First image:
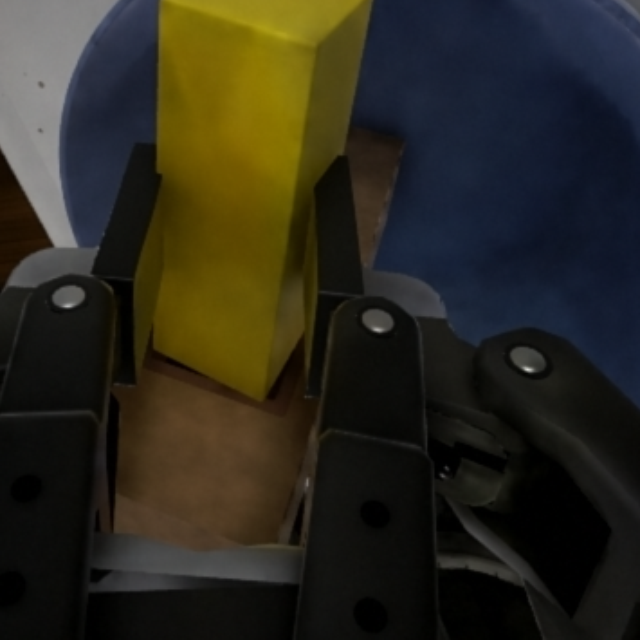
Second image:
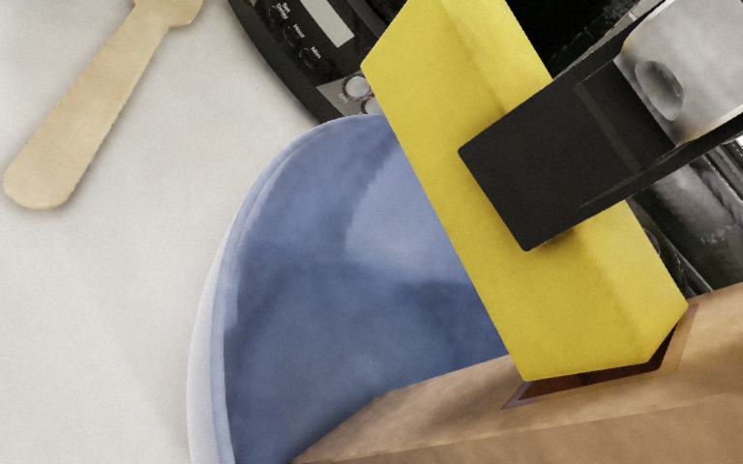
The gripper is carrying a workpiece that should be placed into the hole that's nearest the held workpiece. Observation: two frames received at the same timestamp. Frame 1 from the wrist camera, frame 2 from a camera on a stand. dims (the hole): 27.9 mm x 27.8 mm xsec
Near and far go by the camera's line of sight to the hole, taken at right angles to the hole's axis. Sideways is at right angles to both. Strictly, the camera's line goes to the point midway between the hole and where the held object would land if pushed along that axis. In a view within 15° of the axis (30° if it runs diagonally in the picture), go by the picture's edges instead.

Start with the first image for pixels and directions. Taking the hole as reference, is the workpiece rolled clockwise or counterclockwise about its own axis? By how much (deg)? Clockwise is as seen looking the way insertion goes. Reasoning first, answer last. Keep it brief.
Across its leading end, its midline runs from (183, 309) to (289, 357)
Matched to the hole, that would run from (180, 314) to (291, 352)
So it's rolled about 7° clockwise
So: Clockwise, 7 degrees

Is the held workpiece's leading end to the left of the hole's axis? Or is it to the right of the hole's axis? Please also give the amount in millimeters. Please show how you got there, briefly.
Leading end at (235, 332), hole at (234, 330)
Gap along the axis ≈ 1.5 mm
Pushed straight in, it lands at (234, 337)
Its miss has a component of 0.9 px right
Scale that way ≈ 4.54 px/mm
Offset = 0.9 / 4.54 = 0.2 mm
So: Right, 0.2 mm

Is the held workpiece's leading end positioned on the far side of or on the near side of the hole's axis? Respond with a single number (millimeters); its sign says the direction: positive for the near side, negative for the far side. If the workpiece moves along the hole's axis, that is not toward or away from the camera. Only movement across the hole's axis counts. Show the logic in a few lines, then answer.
The first image: leading end at (235, 332), hole at (234, 330)
The second image: leading end at (605, 345), hole at (600, 356)
Let g be the gap along the axis, d the offset away from the first image's camera, and s the offset to the right in the first image
s ≈ 0.2 mm
In the first image it looks -0.4 mm out along the axis: 0.67 g + 0.74 d = -0.4
In the second image it looks 1.4 mm out along the axis: 0.96 g + 0.05 d + 0.27 s = 1.4
Solving: g = 1.5 mm, d = -1.9 mm
So: 1.9

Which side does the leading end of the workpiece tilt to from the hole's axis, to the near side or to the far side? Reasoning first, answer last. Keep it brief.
Leading end at (235, 332)
50 mm back along its center line: (255, 146)
If it were straight, that would be at (256, 142)
The difference has a component of 4.5 px to the near side
At about 3.06 px/mm, that's 4.5 / 3.06 = 1.5 mm
Its back end leans asin(1.5 / 50) = 2° that way, so its leading end points to the far side
So: Far side

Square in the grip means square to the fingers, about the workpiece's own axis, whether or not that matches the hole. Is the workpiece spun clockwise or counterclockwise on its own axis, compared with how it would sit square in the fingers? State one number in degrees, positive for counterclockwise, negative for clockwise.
-24

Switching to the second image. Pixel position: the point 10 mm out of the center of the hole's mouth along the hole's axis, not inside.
(574, 312)

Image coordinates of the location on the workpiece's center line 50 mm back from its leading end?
(489, 138)

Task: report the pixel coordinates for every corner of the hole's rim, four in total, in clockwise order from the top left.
(562, 347), (682, 311), (658, 369), (516, 400)

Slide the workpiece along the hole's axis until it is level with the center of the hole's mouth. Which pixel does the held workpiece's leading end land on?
(609, 352)
